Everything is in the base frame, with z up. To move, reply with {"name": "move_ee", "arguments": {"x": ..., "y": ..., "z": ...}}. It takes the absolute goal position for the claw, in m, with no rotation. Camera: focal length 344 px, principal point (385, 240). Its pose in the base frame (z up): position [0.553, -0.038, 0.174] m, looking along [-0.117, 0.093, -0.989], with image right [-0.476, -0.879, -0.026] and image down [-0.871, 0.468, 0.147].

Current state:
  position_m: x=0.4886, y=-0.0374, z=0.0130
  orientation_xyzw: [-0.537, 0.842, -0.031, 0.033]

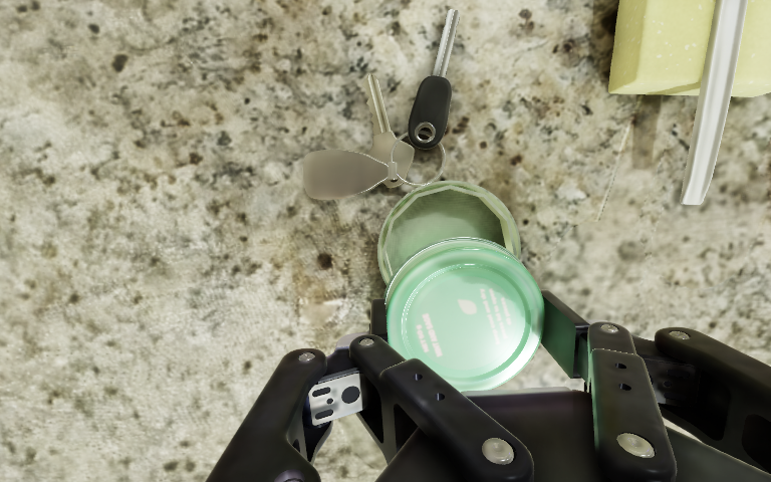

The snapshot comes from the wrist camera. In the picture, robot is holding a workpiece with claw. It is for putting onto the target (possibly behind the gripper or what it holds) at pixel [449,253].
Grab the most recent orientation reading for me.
[-0.537, 0.842, -0.031, 0.033]
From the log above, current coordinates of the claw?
x=0.4886, y=-0.0374, z=0.0130
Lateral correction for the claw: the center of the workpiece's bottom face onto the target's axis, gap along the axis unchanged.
{"name": "move_ee", "arguments": {"x": 0.5145, "y": -0.0463, "z": 0.0130}}
